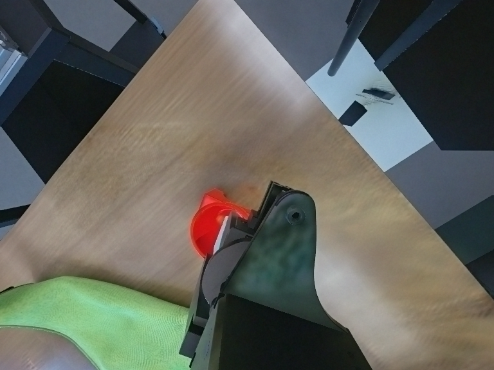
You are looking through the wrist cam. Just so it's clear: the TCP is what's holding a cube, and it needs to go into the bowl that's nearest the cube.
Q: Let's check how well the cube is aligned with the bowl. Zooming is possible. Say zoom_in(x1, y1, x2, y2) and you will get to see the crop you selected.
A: zoom_in(130, 110, 310, 290)
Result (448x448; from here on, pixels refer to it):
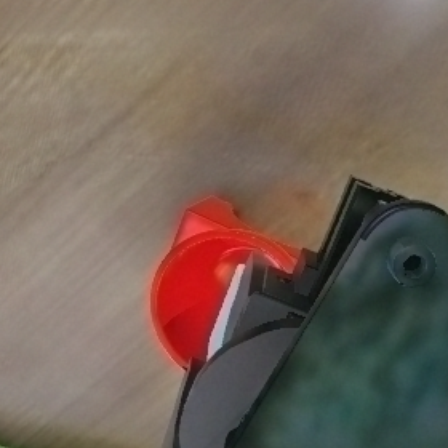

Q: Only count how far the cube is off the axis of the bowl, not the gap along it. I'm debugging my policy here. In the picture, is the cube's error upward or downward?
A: Upward

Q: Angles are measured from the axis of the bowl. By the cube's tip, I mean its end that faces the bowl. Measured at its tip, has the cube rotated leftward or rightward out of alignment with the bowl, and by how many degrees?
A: Leftward, 16°

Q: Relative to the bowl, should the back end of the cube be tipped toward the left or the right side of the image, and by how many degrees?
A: Toward the left side, 16 degrees

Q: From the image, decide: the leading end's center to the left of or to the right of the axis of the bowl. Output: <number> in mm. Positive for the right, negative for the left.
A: 13.3

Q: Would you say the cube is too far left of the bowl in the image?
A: No

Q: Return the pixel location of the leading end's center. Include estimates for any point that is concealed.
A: (266, 315)

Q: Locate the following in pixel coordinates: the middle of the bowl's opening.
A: (227, 311)

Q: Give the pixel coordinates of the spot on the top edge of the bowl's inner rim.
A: (225, 238)

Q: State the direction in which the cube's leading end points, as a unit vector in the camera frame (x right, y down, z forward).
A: [-0.09, -0.19, 0.98]

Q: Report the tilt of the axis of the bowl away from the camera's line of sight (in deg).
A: 27

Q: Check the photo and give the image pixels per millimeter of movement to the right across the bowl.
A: 3.4

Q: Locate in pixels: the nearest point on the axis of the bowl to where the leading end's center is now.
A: (218, 322)

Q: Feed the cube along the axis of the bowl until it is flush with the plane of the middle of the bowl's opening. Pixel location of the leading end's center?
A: (273, 304)
